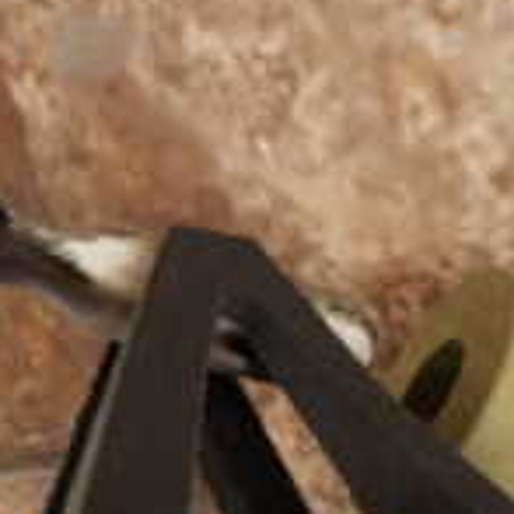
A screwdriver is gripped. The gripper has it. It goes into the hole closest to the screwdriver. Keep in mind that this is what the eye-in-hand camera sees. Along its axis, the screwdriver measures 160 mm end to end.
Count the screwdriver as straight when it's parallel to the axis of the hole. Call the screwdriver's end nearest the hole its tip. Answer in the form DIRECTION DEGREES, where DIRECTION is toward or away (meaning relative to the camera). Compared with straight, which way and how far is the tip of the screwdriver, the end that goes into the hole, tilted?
away 8
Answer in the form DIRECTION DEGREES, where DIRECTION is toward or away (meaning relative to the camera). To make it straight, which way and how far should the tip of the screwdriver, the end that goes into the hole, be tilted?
toward 8
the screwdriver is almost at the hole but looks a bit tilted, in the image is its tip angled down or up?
its tip is angled up.
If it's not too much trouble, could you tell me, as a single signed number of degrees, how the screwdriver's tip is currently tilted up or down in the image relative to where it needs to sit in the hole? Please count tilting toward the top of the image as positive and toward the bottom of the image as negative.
+13°
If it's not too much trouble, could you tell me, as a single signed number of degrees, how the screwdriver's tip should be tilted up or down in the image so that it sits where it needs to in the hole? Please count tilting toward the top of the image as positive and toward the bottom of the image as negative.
-13°
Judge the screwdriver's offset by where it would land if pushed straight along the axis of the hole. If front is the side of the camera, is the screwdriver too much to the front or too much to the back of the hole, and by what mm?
Too much to the back, 4.3 mm.
